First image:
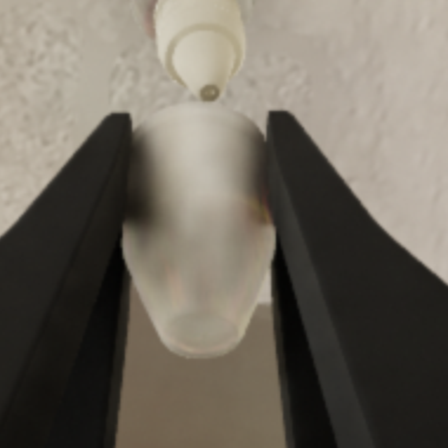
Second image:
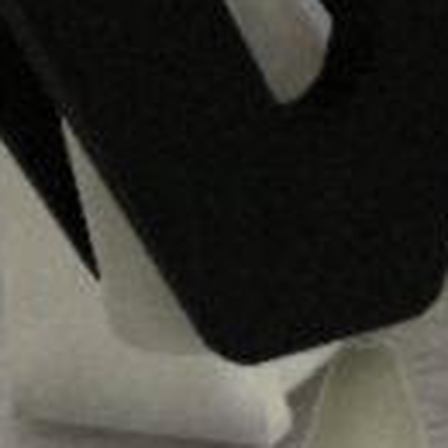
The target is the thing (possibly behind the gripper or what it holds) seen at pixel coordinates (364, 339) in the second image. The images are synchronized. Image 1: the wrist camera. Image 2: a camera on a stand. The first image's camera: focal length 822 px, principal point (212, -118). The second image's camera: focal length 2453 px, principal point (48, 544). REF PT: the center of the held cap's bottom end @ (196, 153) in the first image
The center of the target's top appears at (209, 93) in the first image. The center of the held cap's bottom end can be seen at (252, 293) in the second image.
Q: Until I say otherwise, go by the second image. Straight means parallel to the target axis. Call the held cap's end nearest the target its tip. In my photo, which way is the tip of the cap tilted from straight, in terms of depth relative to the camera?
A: Away from the camera

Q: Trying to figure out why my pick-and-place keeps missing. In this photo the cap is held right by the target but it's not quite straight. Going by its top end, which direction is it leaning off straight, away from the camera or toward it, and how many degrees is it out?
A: Toward the camera, 3°

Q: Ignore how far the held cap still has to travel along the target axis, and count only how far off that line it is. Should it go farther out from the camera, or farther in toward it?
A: Farther out from the camera, 0.8 mm.

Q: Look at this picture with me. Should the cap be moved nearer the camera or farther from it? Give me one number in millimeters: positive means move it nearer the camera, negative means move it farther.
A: -0.8 mm

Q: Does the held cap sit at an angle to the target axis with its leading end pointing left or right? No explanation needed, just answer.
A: Right

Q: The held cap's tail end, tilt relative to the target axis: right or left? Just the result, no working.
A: Left
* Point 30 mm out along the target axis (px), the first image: (227, 257)
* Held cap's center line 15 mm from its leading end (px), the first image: (199, 250)
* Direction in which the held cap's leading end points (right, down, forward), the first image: [-0.04, -0.48, 0.88]
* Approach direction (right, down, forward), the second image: [0.07, 0.92, 0.40]
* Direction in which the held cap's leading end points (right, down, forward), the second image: [0.24, 0.88, 0.42]
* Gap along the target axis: 3.8 mm
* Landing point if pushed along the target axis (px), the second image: (254, 348)
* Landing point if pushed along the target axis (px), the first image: (195, 136)

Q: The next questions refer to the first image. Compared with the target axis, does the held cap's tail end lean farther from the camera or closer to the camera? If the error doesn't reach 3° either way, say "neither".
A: Farther

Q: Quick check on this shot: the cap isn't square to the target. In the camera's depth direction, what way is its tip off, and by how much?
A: Toward the camera, 10°
